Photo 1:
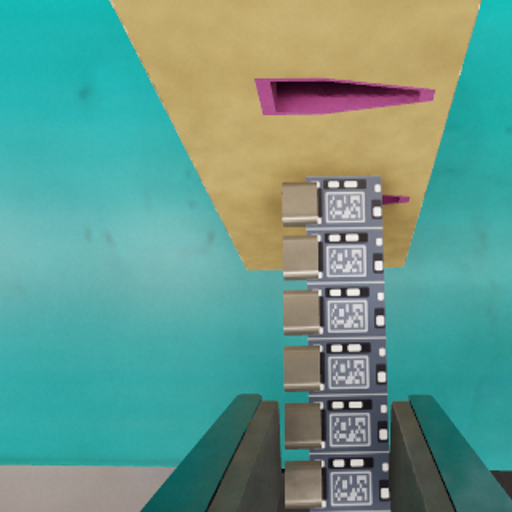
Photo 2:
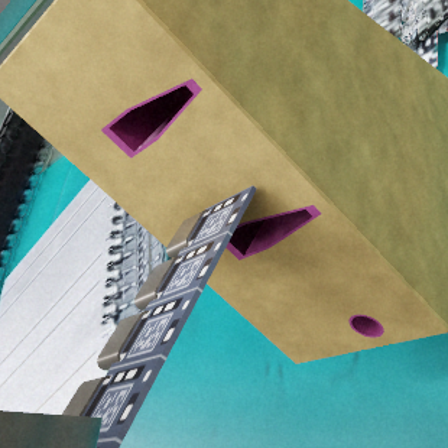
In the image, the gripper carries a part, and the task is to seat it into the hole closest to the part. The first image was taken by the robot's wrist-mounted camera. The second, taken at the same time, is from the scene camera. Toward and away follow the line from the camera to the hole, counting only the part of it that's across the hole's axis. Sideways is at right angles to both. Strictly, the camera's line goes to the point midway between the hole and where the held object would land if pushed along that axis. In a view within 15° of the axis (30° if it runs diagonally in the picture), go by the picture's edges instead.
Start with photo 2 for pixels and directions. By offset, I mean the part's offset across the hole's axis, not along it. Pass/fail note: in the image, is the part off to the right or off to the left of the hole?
Off to the left

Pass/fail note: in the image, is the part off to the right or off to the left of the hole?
Off to the left

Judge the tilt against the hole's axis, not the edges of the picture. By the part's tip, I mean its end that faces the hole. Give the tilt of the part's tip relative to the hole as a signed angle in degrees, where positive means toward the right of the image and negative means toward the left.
-4°

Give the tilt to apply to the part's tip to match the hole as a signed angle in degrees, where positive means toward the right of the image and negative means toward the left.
+4°

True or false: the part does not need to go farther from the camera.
False
